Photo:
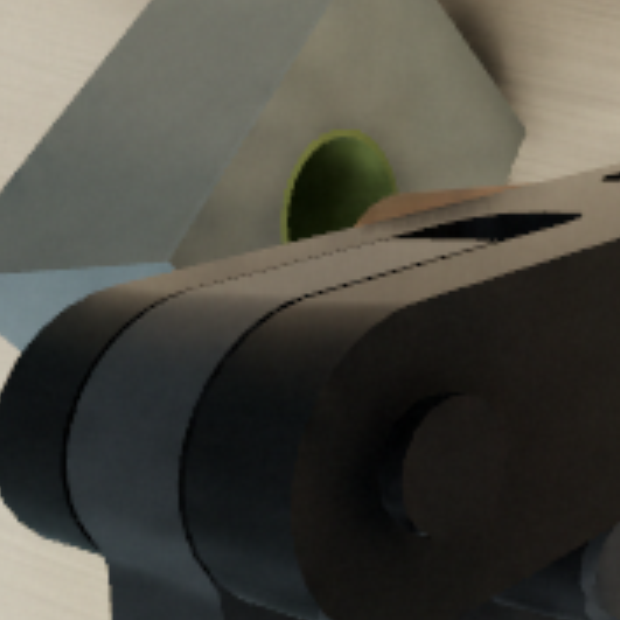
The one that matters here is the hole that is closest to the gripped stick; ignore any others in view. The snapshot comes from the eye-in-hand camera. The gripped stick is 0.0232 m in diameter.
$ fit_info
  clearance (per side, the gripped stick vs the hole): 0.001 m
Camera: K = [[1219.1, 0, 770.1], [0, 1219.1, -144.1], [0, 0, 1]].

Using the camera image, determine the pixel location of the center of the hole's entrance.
(343, 216)
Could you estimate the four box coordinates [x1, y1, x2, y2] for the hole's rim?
[287, 136, 394, 298]
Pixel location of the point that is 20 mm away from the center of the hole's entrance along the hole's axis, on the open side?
(446, 207)
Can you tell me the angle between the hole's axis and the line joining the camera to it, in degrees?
50
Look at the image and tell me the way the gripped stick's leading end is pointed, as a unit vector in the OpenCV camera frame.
[-0.83, 0.20, 0.52]
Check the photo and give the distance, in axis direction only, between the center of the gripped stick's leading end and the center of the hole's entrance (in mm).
6
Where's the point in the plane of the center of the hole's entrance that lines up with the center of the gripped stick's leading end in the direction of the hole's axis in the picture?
(365, 269)
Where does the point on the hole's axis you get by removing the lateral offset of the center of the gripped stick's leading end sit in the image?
(375, 213)
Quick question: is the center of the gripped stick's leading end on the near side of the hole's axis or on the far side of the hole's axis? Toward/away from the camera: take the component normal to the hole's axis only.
far side
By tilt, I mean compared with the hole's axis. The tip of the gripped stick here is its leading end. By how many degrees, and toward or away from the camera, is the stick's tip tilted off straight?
12 degrees, away from the camera.
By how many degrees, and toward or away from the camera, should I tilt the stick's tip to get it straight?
12 degrees, toward the camera.
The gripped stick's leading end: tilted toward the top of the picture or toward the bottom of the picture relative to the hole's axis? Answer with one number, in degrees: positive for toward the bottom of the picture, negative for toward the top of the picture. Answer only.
-1
